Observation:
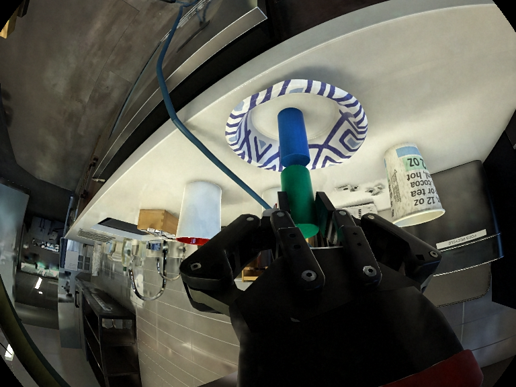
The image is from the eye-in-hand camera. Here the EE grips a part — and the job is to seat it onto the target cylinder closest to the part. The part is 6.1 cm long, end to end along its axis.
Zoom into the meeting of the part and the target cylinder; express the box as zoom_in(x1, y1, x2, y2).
zoom_in(230, 130, 370, 270)
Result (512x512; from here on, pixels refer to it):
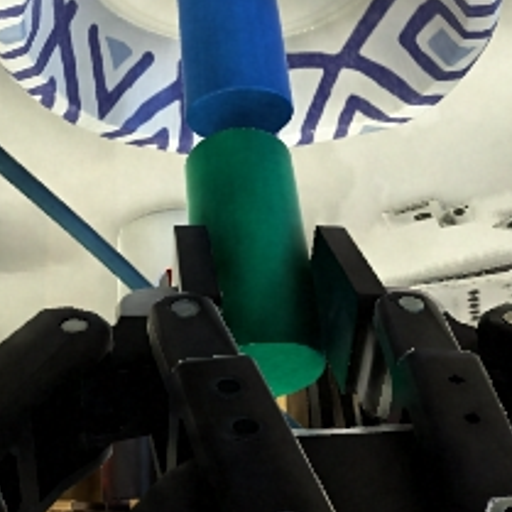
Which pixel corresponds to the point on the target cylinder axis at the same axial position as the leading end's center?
(243, 160)
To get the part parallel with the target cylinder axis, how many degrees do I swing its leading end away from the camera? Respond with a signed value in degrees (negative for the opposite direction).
-15
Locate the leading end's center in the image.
(237, 164)
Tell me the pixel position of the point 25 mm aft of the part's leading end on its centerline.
(247, 241)
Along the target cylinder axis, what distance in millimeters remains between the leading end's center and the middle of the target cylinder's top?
12.5 mm
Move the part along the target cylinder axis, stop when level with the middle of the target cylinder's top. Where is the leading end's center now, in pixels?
(234, 122)
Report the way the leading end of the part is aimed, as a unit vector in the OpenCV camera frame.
[0.02, -0.80, 0.60]
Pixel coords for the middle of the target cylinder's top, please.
(239, 118)
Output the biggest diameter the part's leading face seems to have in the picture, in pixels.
107
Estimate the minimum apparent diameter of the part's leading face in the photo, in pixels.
72
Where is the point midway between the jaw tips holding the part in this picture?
(254, 265)
